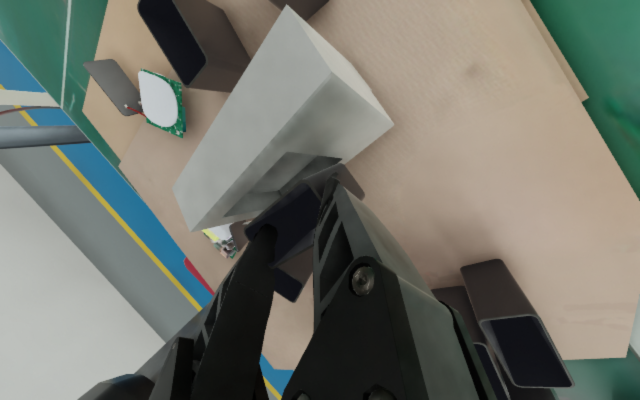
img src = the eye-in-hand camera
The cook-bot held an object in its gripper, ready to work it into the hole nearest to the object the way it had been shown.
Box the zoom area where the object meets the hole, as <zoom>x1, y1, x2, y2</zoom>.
<zoom>210, 50, 450, 290</zoom>
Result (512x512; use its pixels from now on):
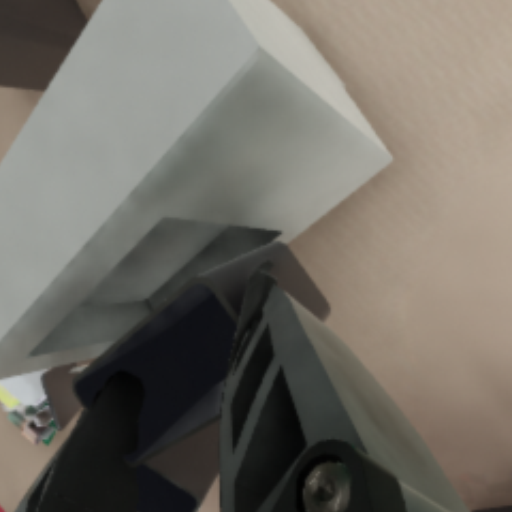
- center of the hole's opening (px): [162, 291]
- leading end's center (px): [179, 305]
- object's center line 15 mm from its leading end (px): [210, 348]
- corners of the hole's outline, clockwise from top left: [163, 216], [284, 231], [162, 330], [24, 358]
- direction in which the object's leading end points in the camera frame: [-0.58, -0.81, -0.01]
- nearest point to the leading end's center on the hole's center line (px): [172, 309]
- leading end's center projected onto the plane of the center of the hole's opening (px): [169, 287]
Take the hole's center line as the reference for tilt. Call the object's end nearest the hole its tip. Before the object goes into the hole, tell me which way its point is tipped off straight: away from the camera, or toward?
Toward
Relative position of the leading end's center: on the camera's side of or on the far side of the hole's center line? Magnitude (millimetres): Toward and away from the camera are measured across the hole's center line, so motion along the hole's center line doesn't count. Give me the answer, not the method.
0.0 mm
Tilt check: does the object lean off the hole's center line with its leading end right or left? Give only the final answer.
left
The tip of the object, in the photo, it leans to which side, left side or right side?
left
